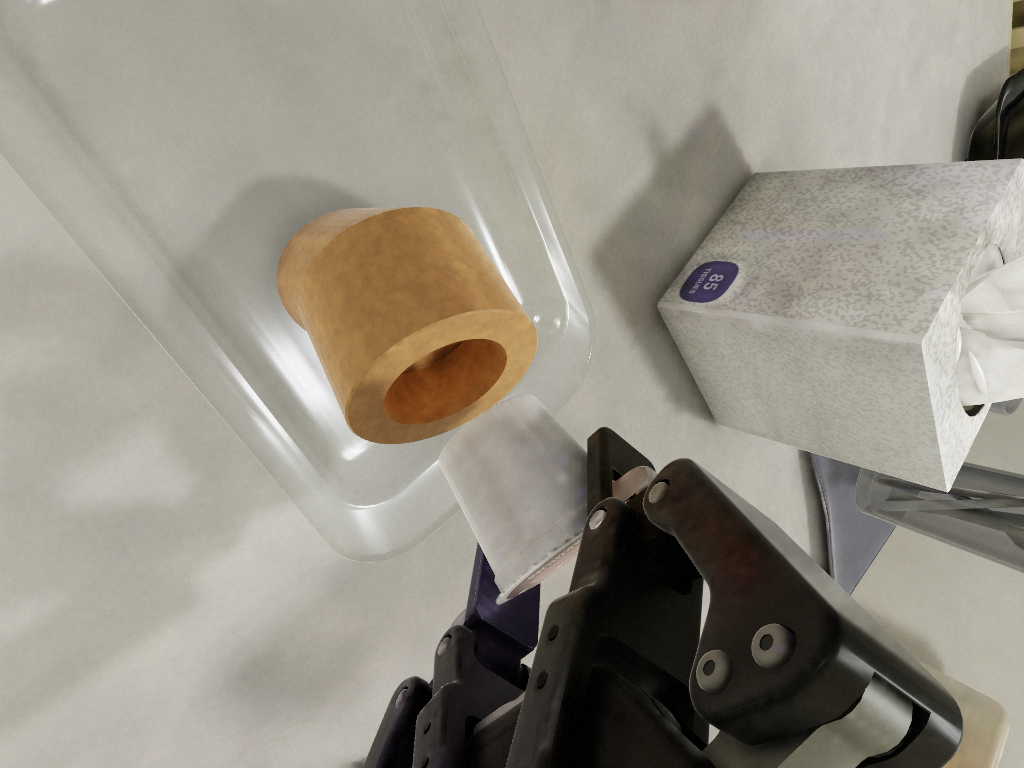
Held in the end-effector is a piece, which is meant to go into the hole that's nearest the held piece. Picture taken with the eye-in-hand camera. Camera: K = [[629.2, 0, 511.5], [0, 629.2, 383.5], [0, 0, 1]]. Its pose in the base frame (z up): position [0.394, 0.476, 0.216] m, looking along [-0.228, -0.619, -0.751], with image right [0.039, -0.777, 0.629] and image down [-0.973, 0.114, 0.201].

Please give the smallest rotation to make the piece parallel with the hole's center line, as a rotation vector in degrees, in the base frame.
[-6, 0, -5]

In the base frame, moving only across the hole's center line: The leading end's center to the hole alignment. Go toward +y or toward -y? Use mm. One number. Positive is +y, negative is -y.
8.4

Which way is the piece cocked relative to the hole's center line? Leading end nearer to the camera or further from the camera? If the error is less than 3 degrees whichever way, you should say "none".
Nearer

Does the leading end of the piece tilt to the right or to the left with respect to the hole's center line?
Left

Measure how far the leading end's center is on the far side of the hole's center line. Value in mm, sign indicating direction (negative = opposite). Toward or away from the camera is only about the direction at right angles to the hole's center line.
8.3

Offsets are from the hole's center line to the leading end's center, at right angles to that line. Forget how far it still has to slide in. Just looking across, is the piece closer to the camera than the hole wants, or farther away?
farther away

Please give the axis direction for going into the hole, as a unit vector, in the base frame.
[0.63, 0.00, -0.77]
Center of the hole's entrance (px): (447, 384)
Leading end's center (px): (488, 431)
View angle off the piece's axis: 72 degrees
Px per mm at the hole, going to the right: 3.3
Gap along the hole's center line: 17.1 mm
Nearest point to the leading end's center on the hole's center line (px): (471, 428)
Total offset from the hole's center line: 9.2 mm
